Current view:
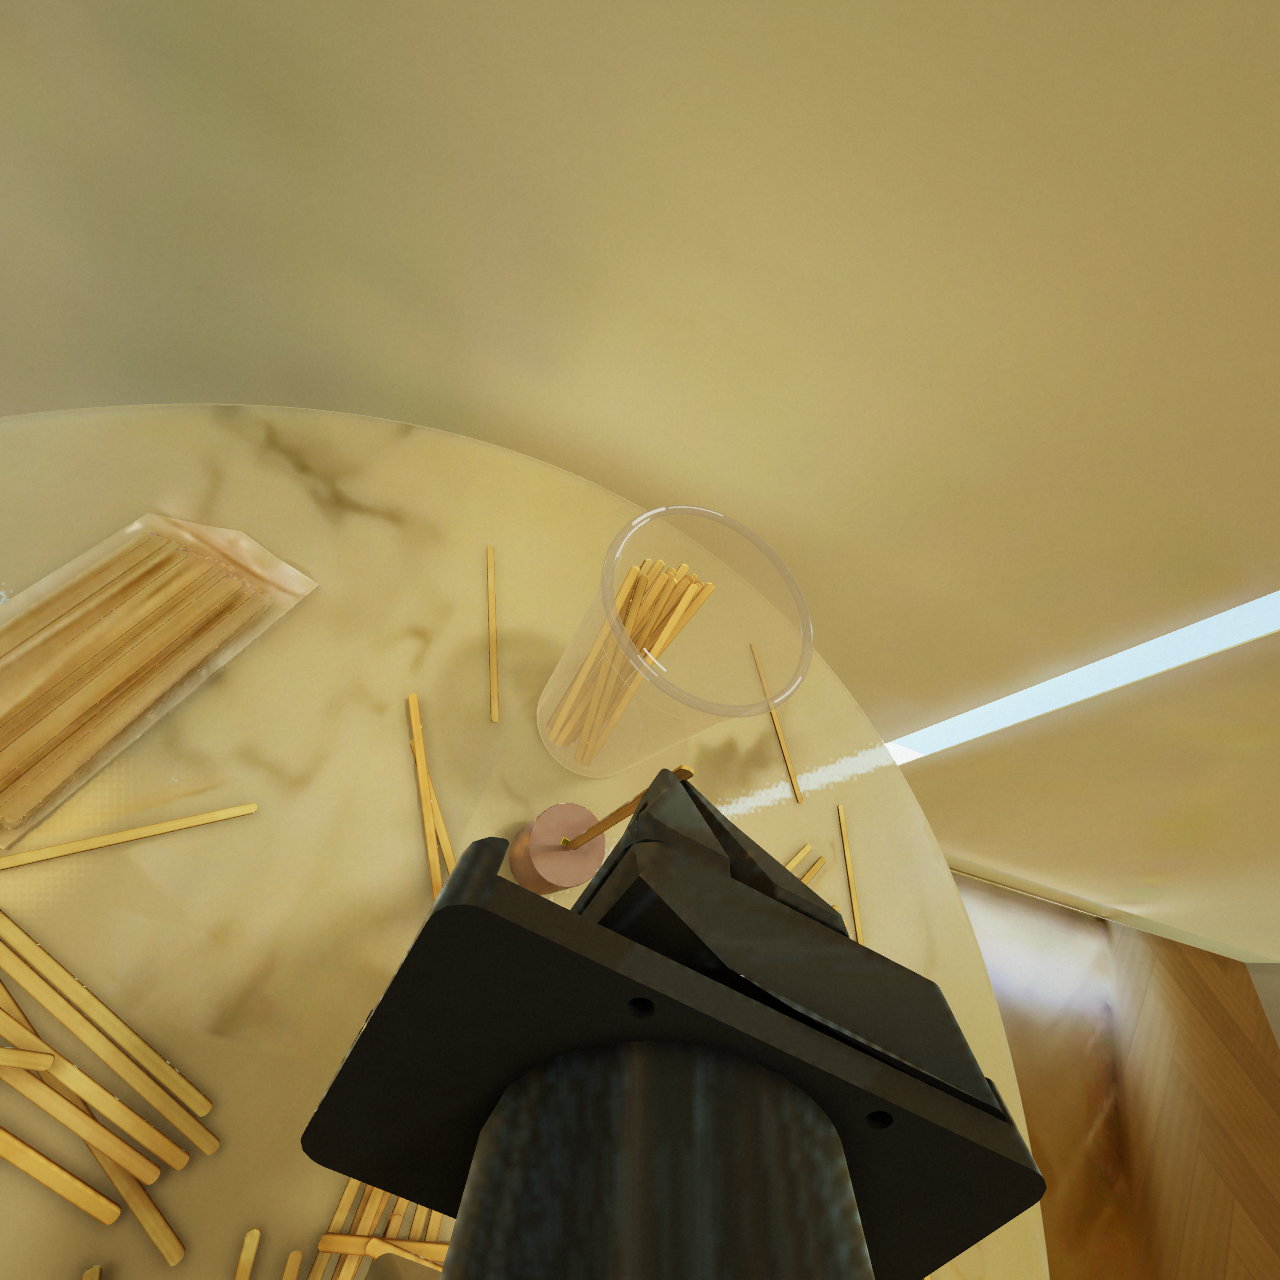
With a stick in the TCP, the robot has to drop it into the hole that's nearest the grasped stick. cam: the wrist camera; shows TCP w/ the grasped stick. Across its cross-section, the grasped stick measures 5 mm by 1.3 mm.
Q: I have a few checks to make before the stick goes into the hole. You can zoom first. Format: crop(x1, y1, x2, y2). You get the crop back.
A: crop(510, 790, 610, 890)
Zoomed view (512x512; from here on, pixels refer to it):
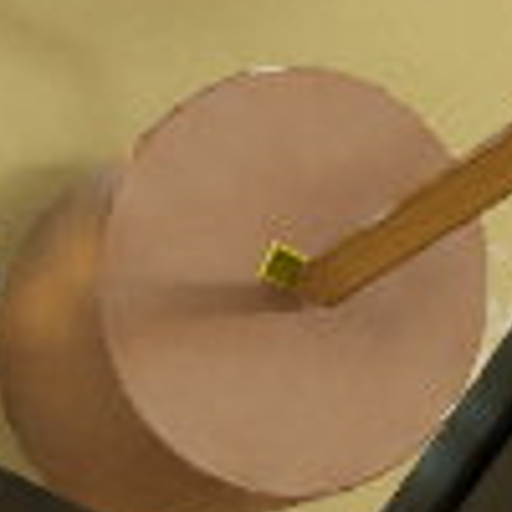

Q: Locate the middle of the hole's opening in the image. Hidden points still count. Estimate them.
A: [299, 274]

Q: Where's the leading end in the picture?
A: [305, 293]

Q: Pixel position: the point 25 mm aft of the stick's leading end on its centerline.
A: [382, 243]

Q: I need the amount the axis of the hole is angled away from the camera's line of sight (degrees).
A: 19

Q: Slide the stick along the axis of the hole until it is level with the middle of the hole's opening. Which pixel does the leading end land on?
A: [304, 293]

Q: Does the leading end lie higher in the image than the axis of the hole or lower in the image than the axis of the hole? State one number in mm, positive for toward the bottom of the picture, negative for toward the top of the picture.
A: 1.9

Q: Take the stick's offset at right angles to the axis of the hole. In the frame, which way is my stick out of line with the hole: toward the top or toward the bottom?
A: bottom

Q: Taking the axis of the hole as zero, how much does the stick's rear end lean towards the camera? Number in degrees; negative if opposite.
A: 1

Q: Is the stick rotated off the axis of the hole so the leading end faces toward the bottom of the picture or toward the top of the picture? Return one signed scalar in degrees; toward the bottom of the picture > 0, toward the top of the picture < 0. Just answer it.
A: 2

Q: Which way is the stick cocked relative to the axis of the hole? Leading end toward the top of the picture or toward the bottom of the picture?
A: Down
